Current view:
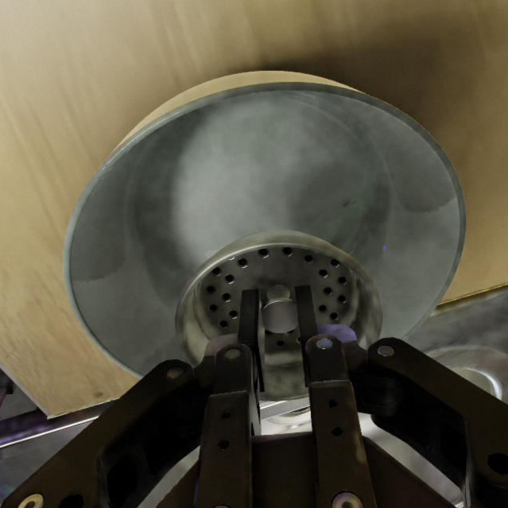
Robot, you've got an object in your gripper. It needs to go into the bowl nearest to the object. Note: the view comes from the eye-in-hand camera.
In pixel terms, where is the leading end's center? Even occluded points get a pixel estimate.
[277, 292]
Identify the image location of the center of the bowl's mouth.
[279, 280]
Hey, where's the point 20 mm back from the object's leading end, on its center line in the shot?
[279, 323]
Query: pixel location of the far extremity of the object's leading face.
[290, 347]
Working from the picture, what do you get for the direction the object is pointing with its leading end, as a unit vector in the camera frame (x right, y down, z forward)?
[-0.05, -0.46, 0.88]
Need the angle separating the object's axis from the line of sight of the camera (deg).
37 degrees
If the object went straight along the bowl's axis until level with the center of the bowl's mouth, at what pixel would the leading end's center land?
[274, 283]
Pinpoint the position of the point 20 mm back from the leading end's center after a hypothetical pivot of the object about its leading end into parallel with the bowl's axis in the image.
[285, 327]
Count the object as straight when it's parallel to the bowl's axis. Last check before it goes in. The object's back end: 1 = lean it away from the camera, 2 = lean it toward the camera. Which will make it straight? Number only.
1
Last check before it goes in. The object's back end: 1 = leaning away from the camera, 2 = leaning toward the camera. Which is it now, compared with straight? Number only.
2
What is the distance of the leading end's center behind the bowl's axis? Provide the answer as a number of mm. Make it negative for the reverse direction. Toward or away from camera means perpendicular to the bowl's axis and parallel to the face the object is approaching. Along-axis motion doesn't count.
0.9
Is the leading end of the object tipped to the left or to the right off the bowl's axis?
right
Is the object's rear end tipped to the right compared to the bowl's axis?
no
